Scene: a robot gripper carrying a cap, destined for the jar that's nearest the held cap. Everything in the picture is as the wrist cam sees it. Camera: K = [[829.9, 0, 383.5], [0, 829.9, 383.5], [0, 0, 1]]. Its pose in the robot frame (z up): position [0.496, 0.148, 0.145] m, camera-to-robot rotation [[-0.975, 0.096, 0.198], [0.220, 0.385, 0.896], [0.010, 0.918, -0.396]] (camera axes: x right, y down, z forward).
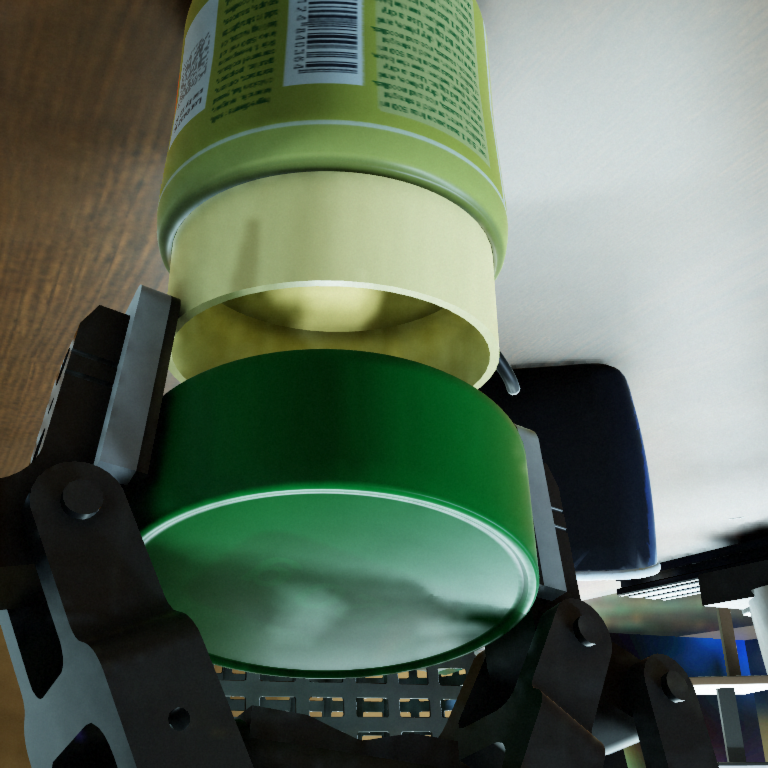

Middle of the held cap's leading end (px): (329, 480)
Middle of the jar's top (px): (332, 365)
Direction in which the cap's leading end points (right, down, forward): [-0.02, -0.76, 0.64]
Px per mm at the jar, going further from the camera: 2.3
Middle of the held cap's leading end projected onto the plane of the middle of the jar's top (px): (331, 365)
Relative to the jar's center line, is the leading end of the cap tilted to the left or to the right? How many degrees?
0 degrees
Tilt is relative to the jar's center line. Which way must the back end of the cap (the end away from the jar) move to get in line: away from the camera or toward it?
Away from the camera
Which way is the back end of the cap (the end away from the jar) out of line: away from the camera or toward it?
Toward it
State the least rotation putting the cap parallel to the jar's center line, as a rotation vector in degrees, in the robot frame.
[-16, 4, 0]
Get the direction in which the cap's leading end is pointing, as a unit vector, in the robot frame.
[0.08, 0.28, -0.96]
